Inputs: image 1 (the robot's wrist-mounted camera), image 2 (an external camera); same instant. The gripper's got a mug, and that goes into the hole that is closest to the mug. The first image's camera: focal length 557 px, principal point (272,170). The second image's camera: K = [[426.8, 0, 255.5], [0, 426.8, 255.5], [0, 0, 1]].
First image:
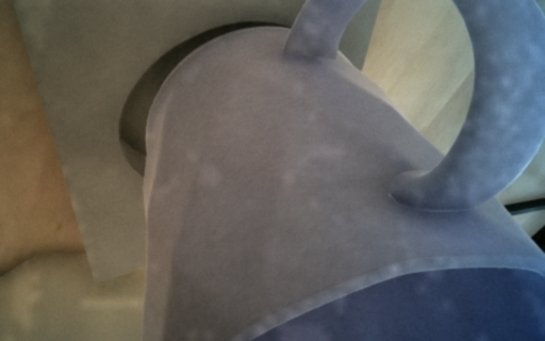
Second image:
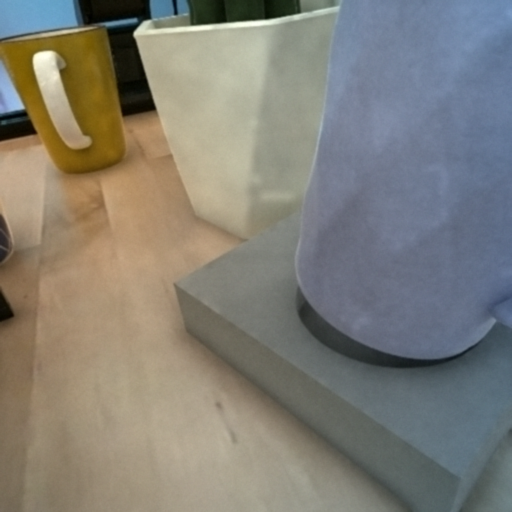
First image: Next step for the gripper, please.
Tilt the mug's tail end 4 degrees right and 15 degrees away from the camera, pivoting on its leading end. Move the mug 6.3 mm left. Then push it straight in.
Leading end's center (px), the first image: (257,126)
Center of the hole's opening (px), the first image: (229,116)
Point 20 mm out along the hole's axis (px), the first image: (252,159)
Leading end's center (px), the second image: (385,287)
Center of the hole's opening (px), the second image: (387,297)
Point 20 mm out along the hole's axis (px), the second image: (390,254)
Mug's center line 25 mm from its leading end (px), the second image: (411,231)
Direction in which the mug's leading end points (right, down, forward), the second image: [-0.17, 0.80, 0.57]
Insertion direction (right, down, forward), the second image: [0.11, 0.83, 0.55]
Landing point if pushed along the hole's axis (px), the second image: (384,307)
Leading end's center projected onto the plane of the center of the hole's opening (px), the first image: (246,107)
